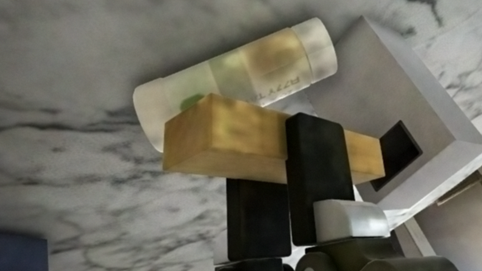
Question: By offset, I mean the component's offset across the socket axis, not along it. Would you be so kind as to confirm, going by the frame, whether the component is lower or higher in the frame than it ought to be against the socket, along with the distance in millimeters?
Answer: Lower, 4.8 mm
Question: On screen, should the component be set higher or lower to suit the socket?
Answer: higher
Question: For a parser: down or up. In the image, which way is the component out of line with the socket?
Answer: down
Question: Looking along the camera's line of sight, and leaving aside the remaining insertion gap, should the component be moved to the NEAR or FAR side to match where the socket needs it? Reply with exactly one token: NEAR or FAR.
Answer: FAR
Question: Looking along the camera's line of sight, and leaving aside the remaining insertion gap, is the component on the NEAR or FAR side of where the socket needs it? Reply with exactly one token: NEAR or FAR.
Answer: NEAR
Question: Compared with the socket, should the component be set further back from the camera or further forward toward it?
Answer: Further back
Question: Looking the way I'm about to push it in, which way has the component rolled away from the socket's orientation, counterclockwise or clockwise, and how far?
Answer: Clockwise, 21°.
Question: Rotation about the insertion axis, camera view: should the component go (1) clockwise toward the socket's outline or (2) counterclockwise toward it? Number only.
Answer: 2
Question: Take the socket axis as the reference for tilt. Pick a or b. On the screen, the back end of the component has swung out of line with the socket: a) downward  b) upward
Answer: b
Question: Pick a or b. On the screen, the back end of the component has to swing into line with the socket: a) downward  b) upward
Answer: a
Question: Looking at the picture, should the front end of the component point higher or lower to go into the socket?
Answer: higher
